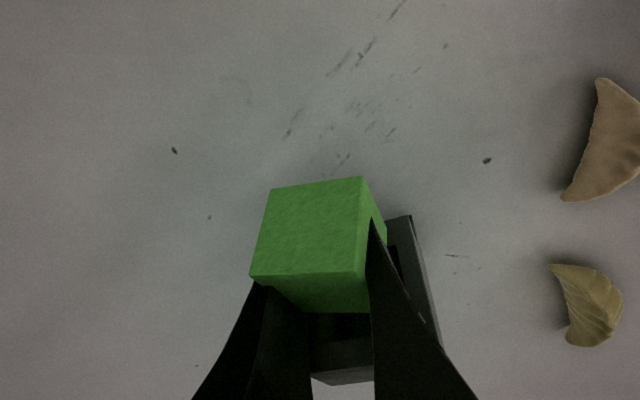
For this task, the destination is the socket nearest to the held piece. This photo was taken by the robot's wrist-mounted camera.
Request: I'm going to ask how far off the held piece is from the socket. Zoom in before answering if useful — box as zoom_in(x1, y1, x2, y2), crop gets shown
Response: zoom_in(240, 190, 450, 400)
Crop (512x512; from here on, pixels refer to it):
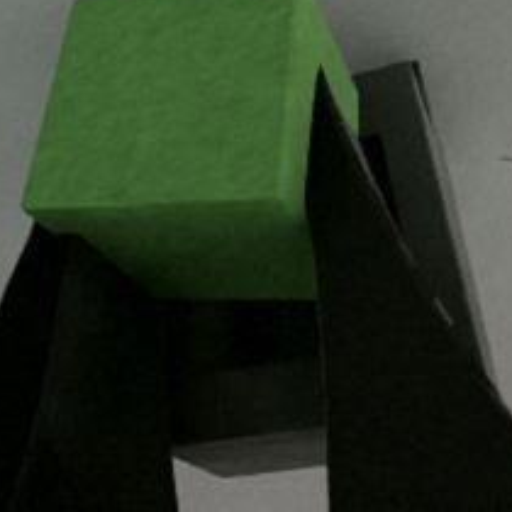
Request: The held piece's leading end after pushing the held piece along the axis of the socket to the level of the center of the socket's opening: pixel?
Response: [271, 221]
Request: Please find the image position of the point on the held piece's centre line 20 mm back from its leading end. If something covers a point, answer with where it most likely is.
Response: [202, 134]
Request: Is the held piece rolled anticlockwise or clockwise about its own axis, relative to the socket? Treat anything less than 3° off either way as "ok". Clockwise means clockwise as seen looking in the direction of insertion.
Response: Clockwise
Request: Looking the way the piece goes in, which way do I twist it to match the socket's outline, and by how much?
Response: Counterclockwise, 10°
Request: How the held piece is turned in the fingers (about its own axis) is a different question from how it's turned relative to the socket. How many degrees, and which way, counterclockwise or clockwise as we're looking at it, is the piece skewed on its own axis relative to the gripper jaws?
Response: 10 degrees clockwise
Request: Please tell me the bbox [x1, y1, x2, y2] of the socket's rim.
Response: [186, 132, 423, 374]
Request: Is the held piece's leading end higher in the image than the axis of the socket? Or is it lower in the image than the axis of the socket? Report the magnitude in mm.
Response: Higher, 5.1 mm
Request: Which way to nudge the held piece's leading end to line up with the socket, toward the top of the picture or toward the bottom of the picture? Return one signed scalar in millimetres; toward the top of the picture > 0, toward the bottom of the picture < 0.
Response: -5.1
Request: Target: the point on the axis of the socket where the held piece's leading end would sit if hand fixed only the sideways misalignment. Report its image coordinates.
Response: [271, 222]
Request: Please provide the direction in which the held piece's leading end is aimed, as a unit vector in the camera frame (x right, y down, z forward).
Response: [0.37, 0.57, 0.74]
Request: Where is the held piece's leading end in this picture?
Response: [249, 194]
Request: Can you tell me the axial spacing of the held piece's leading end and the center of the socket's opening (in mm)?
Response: 11.1 mm
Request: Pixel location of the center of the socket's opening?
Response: [292, 248]
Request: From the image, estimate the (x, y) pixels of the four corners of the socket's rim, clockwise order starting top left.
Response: [186, 176], [380, 132], [423, 338], [195, 374]
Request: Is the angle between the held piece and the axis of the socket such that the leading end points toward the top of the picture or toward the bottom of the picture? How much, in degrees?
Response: Down, 1°
